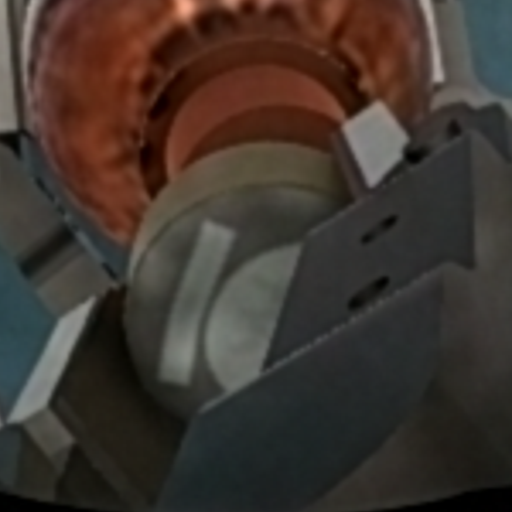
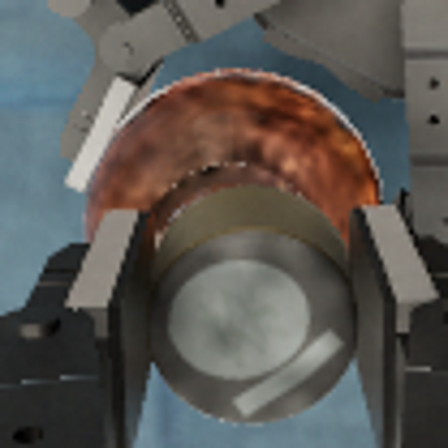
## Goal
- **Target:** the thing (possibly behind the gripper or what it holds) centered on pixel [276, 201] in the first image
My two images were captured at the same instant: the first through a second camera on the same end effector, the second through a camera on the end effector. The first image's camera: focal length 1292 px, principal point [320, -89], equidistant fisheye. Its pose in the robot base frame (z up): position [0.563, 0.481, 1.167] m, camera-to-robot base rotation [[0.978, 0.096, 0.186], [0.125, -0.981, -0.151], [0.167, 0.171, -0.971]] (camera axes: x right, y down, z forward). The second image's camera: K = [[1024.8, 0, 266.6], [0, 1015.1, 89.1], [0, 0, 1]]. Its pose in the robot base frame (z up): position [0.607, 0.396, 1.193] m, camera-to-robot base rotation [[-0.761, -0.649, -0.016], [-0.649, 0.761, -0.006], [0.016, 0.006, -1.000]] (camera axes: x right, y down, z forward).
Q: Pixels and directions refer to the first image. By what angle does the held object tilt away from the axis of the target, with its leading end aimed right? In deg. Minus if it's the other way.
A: 4
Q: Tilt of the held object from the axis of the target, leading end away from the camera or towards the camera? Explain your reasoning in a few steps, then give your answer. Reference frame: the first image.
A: Leading end at [269, 275]
10 mm back along its center line: [271, 303]
If it were straight, that would be at [282, 316]
The difference has a component of 15.2 px towards the camera
At about 8.35 px/mm, that's 15.2 / 8.35 = 1.8 mm
Its back end leans asin(1.8 / 10) = 10° that way, so its leading end points away from the camera
So: away
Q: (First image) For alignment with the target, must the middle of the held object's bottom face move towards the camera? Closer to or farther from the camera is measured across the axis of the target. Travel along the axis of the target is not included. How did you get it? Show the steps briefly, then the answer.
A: Leading end at [269, 275], target at [276, 201]
Gap along the axis ≈ 15.3 mm
Pushed straight on, it lands at [253, 221]
Its miss has a component of 12.4 px away from the camera
Scale that way ≈ 7.43 px/mm
Offset = 12.4 / 7.43 = 1.7 mm
So: yes
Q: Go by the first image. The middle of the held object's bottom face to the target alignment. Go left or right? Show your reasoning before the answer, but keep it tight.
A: Leading end at [269, 275], target at [276, 201]
Gap along the axis ≈ 15.3 mm
Pushed straight on, it lands at [253, 221]
Its miss has a component of 28.7 px left
Scale that way ≈ 8.19 px/mm
Offset = 28.7 / 8.19 = 3.5 mm
So: right
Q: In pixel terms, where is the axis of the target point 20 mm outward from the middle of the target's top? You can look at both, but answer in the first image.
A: [302, 271]
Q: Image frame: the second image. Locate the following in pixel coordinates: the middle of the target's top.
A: [228, 266]
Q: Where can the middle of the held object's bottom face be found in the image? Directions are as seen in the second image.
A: [251, 280]
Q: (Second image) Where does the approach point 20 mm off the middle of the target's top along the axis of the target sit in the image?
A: [225, 290]
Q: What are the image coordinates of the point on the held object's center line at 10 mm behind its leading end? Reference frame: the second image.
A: [252, 307]
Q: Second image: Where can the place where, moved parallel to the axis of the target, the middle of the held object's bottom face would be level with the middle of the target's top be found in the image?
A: [251, 263]
